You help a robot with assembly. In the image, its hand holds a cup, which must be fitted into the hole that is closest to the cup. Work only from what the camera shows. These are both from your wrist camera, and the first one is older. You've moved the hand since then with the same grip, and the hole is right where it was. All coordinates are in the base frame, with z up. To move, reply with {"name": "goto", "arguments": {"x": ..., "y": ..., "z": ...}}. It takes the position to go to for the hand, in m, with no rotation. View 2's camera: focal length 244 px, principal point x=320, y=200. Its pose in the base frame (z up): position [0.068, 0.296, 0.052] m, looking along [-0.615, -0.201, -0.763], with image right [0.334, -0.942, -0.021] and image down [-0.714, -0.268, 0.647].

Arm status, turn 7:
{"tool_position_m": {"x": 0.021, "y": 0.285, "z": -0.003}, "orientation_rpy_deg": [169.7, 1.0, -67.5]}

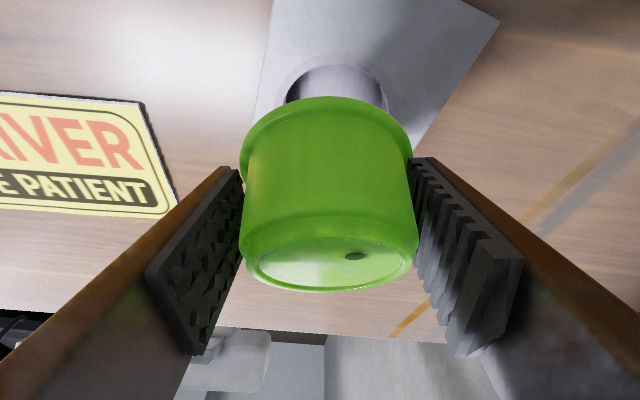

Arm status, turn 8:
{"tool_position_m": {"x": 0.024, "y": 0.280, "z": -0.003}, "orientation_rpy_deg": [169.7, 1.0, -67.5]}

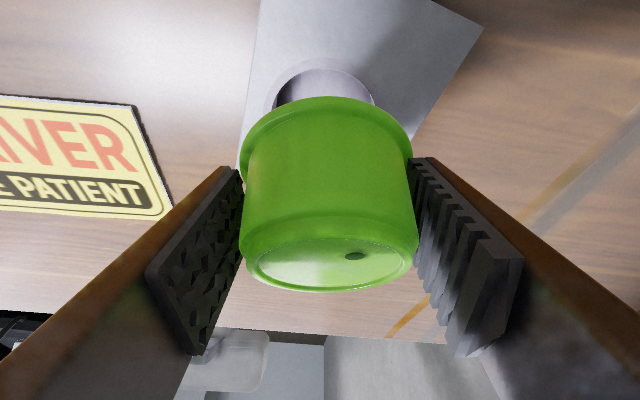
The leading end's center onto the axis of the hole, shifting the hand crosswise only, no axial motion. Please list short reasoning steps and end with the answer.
Now at {"x": 0.024, "y": 0.280, "z": -0.003}
Move by {"x": -0.010, "y": -0.002, "z": 0.000}
x: 0.024 - 0.010 = 0.014
y: 0.280 - 0.002 = 0.278
z: -0.003 + 0.000 = -0.003
Final answer: {"name": "goto", "arguments": {"x": 0.014, "y": 0.278, "z": -0.003}}
